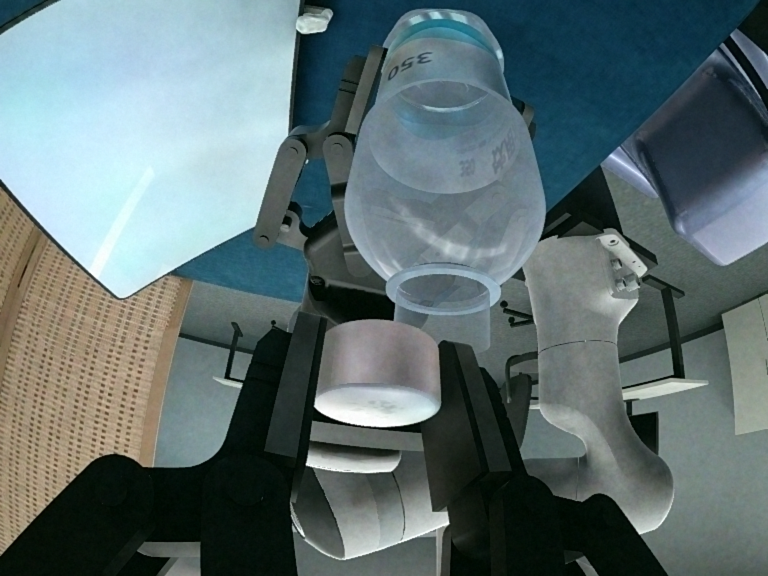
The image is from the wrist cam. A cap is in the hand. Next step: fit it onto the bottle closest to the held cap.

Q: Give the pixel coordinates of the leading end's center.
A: x=378, y=352
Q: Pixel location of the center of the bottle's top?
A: x=443, y=295
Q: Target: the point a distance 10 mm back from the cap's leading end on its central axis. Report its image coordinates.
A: x=376, y=389
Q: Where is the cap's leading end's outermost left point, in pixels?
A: x=319, y=350
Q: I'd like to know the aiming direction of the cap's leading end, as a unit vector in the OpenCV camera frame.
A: [0.04, -0.77, 0.64]
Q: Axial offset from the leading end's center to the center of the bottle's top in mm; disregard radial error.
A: 17 mm
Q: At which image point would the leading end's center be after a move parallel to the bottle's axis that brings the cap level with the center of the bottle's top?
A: x=385, y=290
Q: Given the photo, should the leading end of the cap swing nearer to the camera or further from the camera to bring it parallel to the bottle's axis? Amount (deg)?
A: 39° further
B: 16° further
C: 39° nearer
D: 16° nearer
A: D
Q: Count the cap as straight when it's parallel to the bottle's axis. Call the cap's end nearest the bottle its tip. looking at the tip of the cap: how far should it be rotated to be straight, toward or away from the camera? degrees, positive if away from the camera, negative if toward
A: -16°
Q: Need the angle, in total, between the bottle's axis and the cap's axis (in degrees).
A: 16
